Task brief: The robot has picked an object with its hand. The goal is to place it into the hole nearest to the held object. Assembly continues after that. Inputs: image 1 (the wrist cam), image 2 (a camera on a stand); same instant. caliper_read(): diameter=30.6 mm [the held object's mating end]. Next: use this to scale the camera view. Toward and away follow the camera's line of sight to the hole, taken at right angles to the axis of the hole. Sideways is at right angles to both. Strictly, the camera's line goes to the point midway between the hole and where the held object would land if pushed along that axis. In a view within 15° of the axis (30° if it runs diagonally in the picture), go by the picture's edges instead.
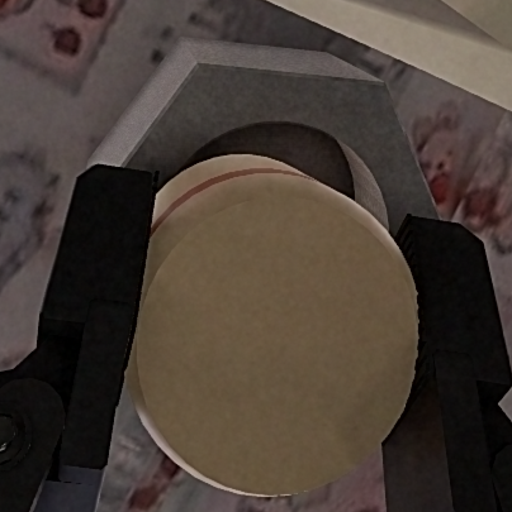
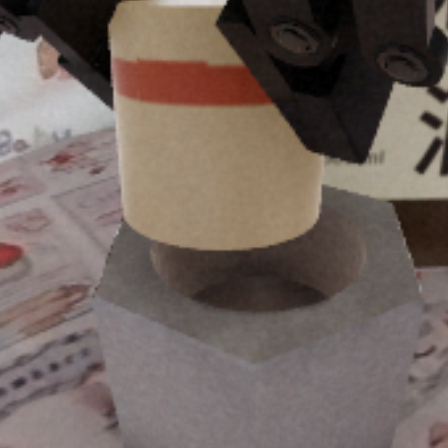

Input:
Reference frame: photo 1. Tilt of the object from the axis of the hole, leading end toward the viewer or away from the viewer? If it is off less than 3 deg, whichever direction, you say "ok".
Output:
away
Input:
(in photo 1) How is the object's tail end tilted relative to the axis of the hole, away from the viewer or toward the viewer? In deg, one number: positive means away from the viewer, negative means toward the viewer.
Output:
-7
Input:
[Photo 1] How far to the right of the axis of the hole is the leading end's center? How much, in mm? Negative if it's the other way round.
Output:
-5.6
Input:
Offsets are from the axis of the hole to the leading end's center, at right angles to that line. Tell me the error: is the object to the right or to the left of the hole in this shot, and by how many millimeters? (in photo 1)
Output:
To the left, 5.6 millimeters
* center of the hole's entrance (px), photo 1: [273, 240]
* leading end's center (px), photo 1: [240, 268]
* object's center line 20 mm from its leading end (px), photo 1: [261, 310]
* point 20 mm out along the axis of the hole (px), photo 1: [302, 296]
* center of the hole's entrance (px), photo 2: [258, 243]
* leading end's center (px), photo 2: [221, 206]
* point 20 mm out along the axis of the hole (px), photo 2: [256, 124]
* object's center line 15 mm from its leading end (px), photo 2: [220, 110]
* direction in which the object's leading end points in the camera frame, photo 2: [0.03, 0.88, 0.47]
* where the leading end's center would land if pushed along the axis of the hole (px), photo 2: [223, 241]
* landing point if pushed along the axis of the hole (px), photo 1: [234, 252]
